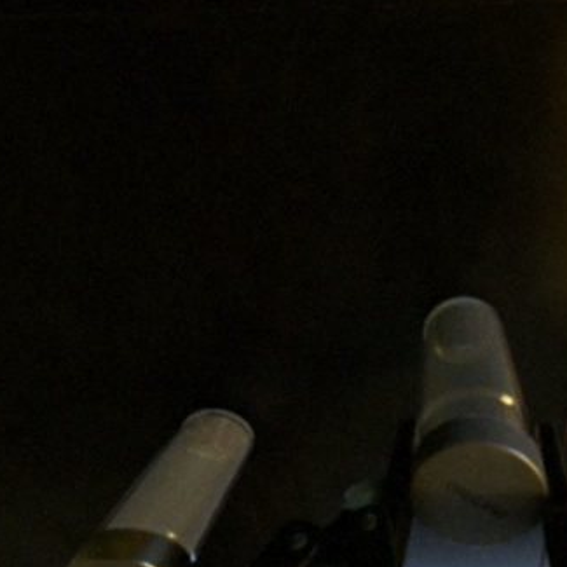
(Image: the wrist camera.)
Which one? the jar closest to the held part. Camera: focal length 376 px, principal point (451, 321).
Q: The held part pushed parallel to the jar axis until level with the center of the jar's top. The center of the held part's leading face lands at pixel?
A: (473, 435)
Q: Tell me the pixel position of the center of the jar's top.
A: (473, 434)
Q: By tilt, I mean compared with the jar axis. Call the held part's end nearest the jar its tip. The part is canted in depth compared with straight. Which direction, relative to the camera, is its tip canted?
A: Away from the camera
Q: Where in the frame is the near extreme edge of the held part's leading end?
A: (472, 414)
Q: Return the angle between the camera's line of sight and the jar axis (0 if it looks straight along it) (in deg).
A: 48
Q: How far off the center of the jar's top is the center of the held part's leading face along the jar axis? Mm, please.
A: 14.6 mm
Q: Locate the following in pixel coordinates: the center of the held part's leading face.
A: (476, 467)
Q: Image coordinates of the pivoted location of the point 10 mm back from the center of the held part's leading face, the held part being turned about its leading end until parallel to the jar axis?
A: (479, 493)
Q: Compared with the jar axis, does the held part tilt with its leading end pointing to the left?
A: No
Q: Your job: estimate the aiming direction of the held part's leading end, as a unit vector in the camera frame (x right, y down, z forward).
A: [0.06, -0.38, 0.92]
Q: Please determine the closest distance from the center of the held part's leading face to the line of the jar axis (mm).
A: 0.3
